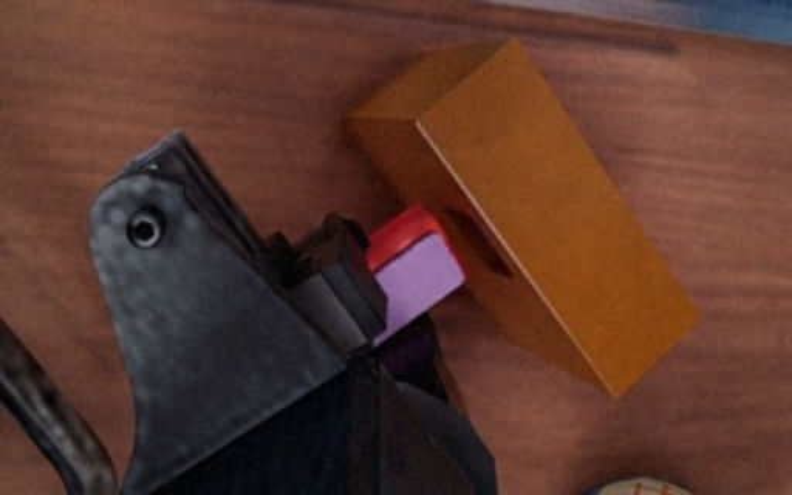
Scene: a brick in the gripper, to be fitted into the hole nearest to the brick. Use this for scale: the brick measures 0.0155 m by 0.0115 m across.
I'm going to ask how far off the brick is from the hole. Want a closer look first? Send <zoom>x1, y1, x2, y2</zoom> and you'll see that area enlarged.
<zoom>370, 100, 600, 330</zoom>
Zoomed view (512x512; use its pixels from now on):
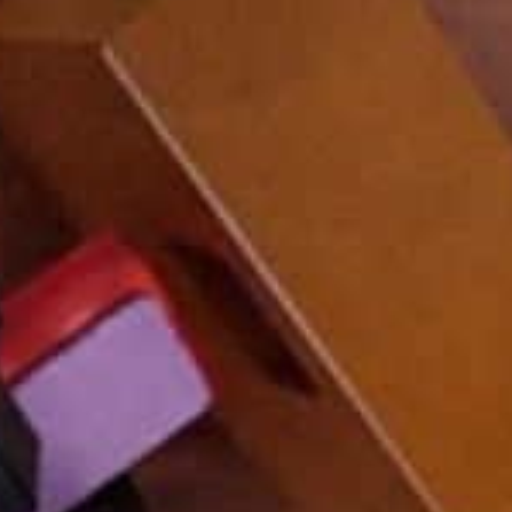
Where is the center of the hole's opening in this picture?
(243, 318)
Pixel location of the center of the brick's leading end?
(168, 314)
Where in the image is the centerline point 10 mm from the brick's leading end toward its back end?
(77, 380)
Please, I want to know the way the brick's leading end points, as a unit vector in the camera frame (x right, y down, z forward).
[0.81, -0.58, 0.08]
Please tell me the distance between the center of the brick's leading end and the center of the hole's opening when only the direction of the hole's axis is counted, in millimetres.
3.6
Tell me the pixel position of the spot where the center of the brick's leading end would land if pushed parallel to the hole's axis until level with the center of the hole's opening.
(198, 288)
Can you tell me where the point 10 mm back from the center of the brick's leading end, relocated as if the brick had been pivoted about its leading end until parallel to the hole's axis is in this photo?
(85, 388)
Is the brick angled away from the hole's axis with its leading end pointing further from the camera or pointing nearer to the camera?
Nearer
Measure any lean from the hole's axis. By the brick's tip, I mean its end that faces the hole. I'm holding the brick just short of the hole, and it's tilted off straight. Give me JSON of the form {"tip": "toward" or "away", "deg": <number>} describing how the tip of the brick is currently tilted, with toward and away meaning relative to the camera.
{"tip": "toward", "deg": 4.3}
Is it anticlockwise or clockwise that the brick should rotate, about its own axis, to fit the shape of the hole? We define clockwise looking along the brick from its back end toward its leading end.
Anticlockwise
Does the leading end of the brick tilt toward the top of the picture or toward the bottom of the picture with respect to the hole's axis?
Down
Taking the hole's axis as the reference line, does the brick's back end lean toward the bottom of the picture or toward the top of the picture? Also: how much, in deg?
5.3 deg up
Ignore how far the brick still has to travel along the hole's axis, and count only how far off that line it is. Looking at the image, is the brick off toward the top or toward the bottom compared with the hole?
It's off toward the top of the image.
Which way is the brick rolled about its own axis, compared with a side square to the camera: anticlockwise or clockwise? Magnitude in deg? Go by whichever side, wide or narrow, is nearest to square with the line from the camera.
32.7 deg clockwise
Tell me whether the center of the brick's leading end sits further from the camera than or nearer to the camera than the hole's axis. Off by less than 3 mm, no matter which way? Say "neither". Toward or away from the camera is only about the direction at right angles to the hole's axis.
Further
